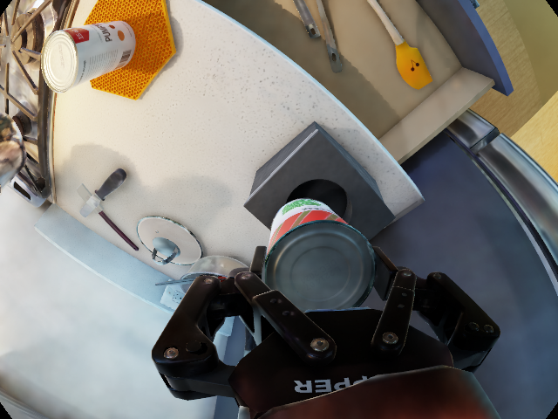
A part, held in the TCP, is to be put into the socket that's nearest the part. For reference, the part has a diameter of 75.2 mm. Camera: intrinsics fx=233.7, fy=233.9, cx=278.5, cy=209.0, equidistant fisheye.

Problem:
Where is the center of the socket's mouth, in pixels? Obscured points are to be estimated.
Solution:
(318,212)
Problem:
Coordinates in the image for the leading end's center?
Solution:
(305,232)
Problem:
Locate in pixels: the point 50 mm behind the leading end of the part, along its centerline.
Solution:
(310,247)
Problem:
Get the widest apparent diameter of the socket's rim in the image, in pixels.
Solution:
68 px
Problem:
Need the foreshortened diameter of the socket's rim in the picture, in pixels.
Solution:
63 px
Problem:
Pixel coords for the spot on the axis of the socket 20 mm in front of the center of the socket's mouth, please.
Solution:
(320,219)
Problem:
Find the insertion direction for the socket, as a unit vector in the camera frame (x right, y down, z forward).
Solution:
[0.08, -0.36, 0.93]
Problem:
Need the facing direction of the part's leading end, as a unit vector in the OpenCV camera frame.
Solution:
[0.01, -0.17, 0.99]
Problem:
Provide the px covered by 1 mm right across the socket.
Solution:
0.8
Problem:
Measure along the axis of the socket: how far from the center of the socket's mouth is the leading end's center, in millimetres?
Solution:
Hard to tell from this far: roughly 16 to 45 mm. A closer look would settle it.
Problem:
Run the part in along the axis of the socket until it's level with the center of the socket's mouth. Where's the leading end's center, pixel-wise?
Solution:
(304,222)
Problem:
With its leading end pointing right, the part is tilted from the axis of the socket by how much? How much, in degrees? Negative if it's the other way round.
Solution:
-5
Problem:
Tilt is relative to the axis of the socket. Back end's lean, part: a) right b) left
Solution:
a
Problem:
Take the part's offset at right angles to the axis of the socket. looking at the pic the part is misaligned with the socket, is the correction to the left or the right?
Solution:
to the right
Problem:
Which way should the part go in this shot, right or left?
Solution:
It should go right.
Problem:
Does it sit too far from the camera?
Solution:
Yes.
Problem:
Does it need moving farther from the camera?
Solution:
No.
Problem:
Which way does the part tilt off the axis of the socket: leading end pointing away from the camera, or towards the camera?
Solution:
away
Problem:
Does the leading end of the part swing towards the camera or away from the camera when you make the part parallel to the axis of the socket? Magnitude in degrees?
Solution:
towards, 10 degrees
